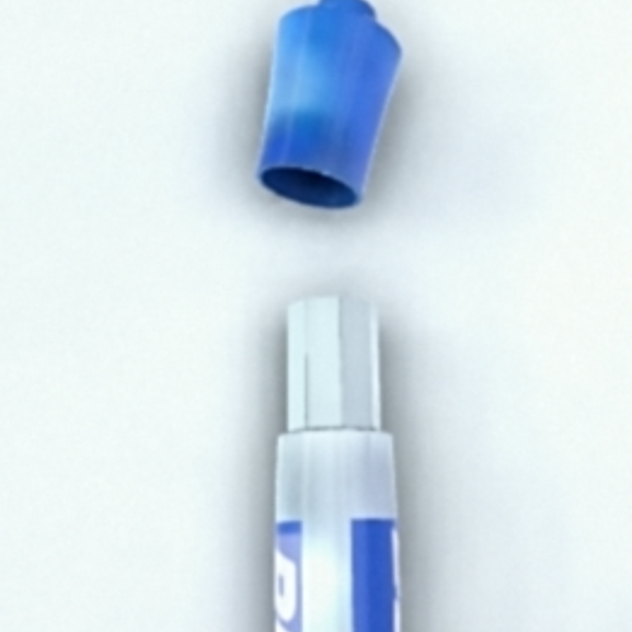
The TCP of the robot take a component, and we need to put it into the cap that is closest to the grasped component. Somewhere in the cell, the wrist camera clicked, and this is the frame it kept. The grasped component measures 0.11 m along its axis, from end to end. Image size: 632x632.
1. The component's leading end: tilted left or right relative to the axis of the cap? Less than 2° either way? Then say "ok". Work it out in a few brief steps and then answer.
Leading end at (333, 307)
30 mm back along its center line: (335, 516)
If it were straight, that would be at (290, 512)
The difference has a component of 44.6 px right
At about 7.17 px/mm, that's 44.6 / 7.17 = 6.2 mm
Its back end leans asin(6.2 / 30) = 12° that way, so its leading end points left
=> left
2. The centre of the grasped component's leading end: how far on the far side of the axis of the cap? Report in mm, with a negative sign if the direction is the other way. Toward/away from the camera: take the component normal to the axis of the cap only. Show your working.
Leading end at (333, 307), cap at (309, 188)
Gap along the axis ≈ 16.3 mm
Pushed straight in, it lands at (354, 203)
Its miss has a component of 4.0 px farther from the camera
Scale that way ≈ 2.39 px/mm
Offset = 4.0 / 2.39 = 1.7 mm
=> +1.7
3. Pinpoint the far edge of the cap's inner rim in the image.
(306, 204)
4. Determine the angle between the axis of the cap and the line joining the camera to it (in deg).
70°
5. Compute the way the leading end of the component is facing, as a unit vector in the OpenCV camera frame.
[-0.03, -0.99, 0.16]
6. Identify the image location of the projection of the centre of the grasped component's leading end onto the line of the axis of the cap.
(286, 294)
